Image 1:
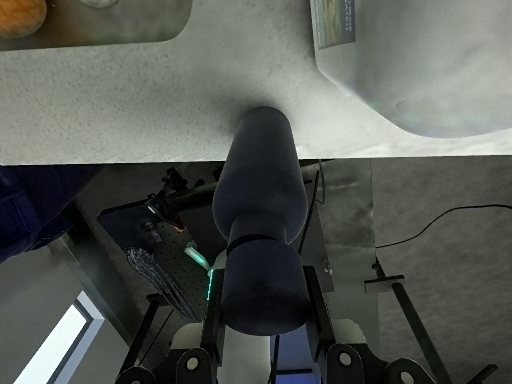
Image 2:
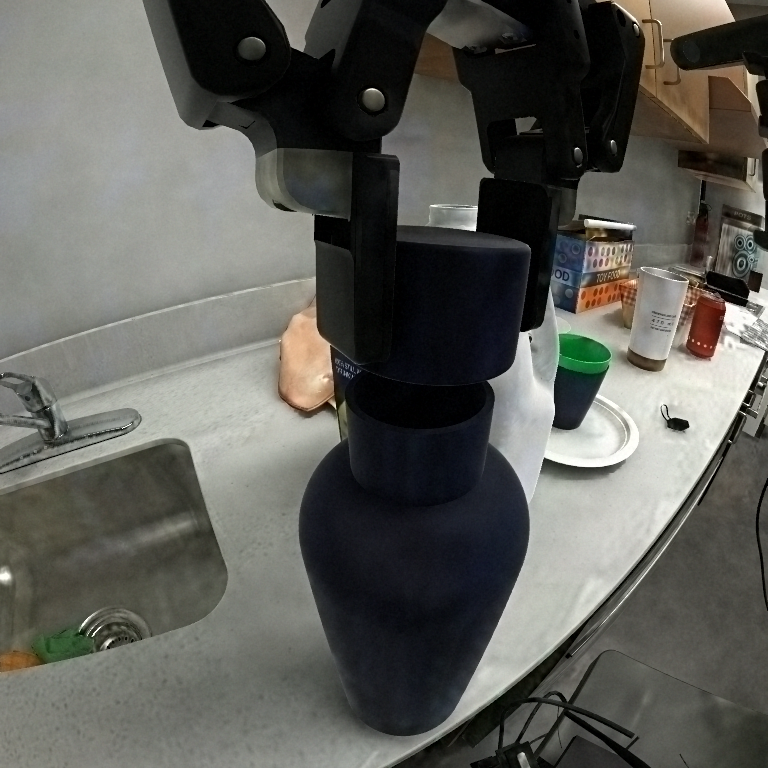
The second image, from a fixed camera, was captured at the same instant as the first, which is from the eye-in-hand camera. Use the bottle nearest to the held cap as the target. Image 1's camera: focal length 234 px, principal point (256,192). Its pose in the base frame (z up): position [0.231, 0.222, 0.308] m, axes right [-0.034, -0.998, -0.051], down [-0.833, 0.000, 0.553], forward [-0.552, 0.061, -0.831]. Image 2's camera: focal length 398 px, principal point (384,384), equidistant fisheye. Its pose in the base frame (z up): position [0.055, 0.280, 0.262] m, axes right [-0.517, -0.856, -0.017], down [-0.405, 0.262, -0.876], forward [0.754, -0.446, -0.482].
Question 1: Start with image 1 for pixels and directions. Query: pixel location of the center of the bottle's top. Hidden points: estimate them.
(256,256)

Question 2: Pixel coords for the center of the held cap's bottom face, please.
(263,265)

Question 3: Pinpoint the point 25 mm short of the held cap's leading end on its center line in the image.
(265,309)

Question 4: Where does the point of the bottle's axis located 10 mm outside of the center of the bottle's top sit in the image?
(255,270)

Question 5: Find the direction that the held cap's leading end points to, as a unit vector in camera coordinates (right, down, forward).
[-0.01, -0.56, 0.83]

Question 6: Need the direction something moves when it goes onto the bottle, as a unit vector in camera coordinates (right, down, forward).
[0.05, -0.55, 0.83]

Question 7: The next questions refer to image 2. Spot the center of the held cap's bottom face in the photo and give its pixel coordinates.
(427,347)

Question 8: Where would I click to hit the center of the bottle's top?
(419,390)

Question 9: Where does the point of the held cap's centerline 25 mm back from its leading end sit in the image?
(435,244)

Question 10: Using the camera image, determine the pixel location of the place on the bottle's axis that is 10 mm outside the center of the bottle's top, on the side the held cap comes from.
(421,352)

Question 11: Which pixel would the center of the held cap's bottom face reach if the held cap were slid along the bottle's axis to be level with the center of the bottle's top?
(426,380)

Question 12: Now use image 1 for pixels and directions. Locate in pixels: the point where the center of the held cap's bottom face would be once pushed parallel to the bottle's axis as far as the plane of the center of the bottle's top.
(264,252)

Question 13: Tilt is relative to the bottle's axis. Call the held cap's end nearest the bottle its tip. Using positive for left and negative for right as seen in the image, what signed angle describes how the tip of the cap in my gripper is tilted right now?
3°

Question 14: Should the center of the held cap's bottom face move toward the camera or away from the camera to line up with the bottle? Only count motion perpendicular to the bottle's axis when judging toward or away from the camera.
away

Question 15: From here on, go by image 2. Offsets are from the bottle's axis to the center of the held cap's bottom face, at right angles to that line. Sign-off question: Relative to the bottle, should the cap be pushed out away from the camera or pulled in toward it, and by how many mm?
In toward the camera, 5 mm

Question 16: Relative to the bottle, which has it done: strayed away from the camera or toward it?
away
